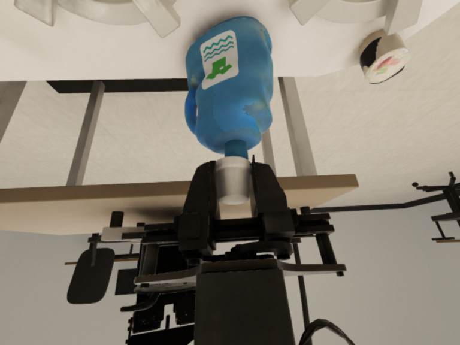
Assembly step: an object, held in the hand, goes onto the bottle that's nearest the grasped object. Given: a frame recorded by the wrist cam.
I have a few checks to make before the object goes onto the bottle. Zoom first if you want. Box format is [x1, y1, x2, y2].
[180, 120, 280, 220]
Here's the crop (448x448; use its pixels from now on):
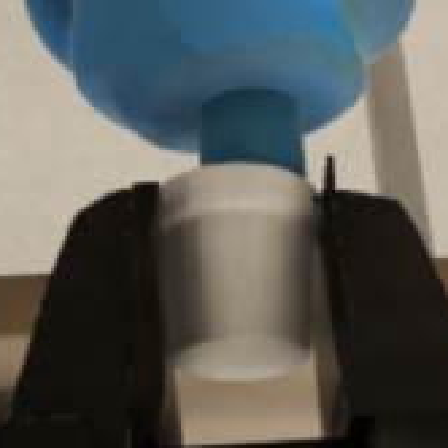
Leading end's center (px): (234, 204)
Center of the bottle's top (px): (254, 188)
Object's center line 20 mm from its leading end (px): (240, 333)
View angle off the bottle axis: 65°
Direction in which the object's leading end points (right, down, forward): [-0.04, -0.90, 0.44]
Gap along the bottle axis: 1.7 mm
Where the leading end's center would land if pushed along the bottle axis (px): (233, 193)
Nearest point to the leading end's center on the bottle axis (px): (255, 198)
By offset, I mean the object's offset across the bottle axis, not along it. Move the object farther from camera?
No
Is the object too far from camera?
Yes
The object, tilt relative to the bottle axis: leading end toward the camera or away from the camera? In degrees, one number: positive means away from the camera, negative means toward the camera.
5
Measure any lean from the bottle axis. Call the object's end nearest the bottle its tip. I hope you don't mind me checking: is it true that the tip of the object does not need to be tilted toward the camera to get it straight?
No
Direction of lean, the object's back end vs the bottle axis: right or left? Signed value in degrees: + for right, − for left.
-1
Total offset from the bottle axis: 3.5 mm
